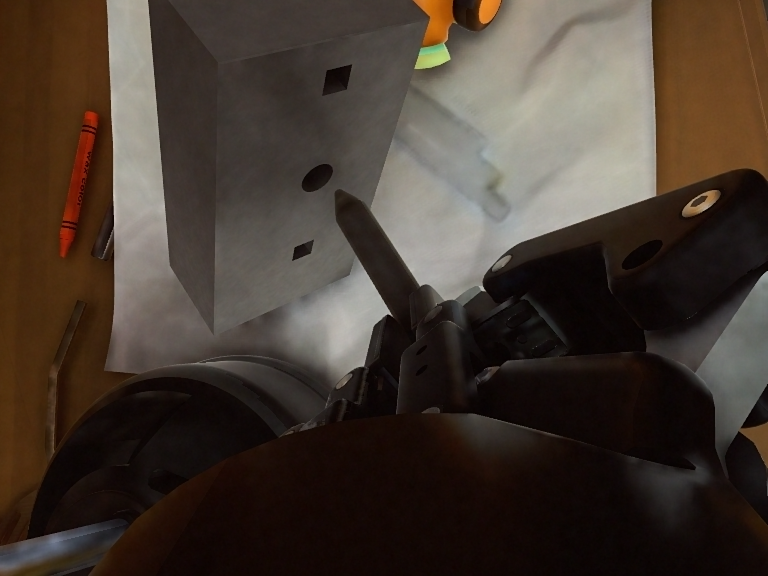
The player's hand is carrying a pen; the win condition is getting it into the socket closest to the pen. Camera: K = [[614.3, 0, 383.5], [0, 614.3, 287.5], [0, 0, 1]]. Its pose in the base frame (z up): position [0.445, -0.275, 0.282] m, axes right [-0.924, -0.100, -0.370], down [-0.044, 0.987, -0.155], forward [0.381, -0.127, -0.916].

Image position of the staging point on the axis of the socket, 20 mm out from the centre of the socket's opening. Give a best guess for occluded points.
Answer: x=348, y=216
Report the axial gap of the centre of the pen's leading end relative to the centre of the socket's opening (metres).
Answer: 0.009
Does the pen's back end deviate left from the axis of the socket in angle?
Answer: Yes
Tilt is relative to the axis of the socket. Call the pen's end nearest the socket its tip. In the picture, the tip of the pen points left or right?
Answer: right
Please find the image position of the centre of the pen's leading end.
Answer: x=338, y=191
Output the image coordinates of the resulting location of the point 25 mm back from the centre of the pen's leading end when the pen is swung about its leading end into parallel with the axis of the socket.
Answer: x=378, y=241
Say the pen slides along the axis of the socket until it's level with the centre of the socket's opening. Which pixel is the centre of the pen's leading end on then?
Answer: x=325, y=175
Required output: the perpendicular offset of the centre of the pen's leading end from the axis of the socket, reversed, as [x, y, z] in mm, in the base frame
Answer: [1.7, 1.6, 2.4]
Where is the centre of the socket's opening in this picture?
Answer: x=317, y=178
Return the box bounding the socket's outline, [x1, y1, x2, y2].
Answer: [301, 163, 332, 192]
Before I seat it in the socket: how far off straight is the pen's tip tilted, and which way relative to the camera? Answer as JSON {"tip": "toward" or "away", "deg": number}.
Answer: {"tip": "away", "deg": 13}
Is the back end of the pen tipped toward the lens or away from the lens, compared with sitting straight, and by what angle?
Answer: Toward the lens, 13°
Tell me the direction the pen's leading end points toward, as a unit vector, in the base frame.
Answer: [0.64, -0.73, -0.24]
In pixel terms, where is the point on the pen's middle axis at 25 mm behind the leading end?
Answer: x=367, y=238
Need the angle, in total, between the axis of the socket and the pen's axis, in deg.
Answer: 14
